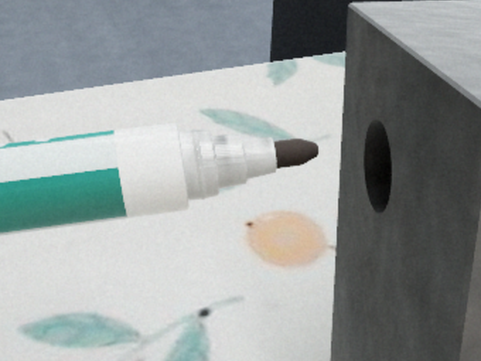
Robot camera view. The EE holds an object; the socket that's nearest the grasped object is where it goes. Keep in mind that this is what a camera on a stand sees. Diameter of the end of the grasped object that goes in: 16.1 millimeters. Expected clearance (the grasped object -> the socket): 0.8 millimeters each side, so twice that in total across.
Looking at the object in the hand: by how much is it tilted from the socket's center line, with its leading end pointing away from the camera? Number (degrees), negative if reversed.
-3

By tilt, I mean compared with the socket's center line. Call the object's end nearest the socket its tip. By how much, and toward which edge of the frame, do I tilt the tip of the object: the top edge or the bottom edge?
4° toward the bottom edge

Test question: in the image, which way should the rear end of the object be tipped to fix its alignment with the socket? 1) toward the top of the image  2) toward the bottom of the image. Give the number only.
1

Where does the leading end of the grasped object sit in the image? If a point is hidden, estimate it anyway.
[318, 149]

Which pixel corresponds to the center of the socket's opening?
[377, 166]

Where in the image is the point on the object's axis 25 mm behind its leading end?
[186, 166]

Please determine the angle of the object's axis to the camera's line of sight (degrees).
80

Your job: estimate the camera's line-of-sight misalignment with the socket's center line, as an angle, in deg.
73

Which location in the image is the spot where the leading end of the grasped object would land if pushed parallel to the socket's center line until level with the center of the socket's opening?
[375, 145]

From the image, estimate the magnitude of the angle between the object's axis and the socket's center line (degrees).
5
